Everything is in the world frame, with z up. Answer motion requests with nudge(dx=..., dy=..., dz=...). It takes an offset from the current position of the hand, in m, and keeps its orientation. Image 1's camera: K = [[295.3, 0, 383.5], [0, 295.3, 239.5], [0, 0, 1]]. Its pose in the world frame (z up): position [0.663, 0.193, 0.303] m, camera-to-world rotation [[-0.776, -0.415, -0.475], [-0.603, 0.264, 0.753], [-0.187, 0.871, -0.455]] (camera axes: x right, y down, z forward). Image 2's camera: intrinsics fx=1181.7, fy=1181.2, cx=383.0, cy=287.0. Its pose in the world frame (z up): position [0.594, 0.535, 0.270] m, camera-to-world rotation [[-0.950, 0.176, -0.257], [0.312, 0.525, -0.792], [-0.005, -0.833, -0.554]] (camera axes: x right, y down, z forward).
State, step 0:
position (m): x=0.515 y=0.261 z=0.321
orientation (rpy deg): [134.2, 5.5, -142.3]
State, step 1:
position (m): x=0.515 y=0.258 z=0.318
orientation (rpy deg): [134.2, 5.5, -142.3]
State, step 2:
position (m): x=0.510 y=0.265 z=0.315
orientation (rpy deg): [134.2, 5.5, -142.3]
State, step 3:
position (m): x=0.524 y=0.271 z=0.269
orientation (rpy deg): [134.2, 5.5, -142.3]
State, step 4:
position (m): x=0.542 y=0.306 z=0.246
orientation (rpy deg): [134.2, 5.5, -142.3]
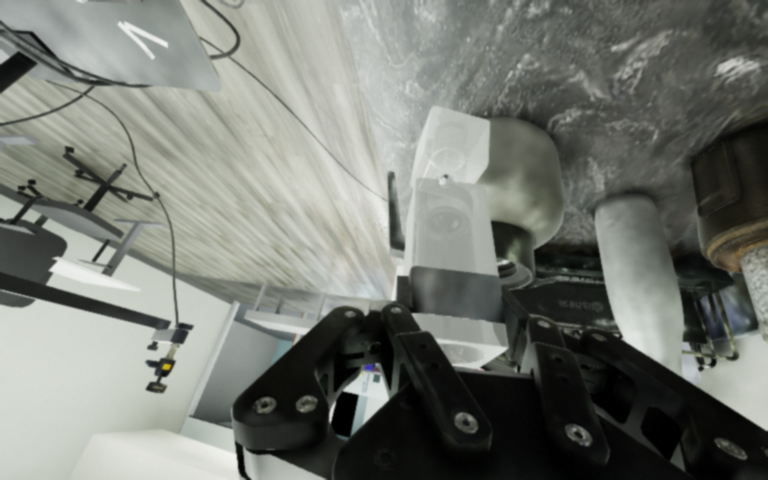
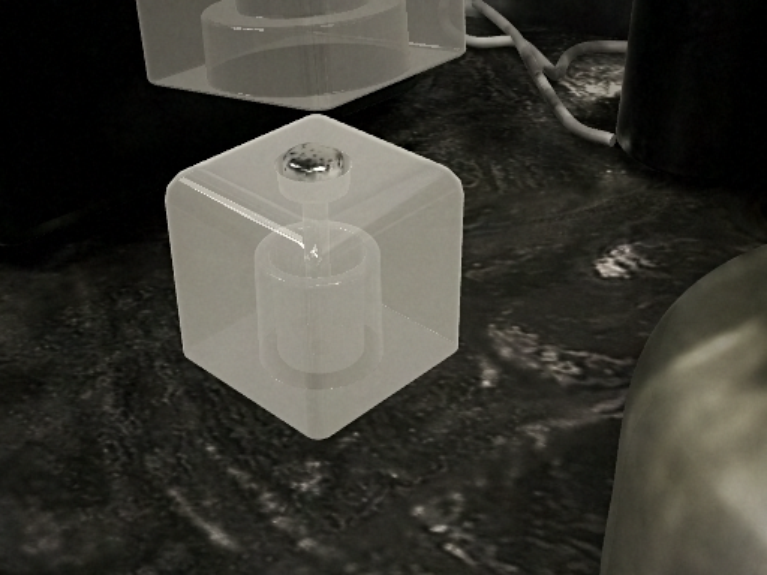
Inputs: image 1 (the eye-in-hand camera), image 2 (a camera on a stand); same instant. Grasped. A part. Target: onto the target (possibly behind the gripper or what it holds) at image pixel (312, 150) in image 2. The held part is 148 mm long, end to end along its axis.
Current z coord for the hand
0.246 m
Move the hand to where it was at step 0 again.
nudge(dx=-0.027, dy=-0.045, dz=0.075)
